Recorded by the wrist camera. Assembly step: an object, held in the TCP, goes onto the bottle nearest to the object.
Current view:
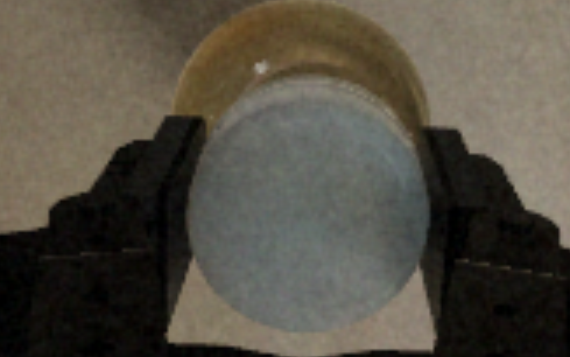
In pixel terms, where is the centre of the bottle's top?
(315, 156)

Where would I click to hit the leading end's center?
(309, 184)

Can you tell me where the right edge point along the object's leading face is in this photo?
(421, 184)

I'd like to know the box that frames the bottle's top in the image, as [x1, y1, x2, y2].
[221, 63, 406, 247]

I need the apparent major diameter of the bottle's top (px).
188 px

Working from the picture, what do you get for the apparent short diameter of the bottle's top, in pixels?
182 px

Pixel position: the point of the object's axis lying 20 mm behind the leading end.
(308, 222)

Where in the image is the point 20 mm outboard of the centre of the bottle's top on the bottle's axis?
(324, 174)

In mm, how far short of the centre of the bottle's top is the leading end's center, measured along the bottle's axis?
Unclear from nearly end-on: roughly 0 to 13 mm. A look from the side would help.

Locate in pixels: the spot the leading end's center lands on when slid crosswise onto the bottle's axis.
(317, 160)

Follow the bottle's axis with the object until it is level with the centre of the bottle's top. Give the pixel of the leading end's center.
(308, 179)

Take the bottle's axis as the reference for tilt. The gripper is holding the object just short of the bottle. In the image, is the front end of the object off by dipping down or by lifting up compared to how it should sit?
up

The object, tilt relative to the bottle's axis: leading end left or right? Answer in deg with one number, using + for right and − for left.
4

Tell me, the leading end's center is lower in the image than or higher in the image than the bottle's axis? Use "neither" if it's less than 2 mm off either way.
lower

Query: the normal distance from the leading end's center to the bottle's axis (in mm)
5 mm
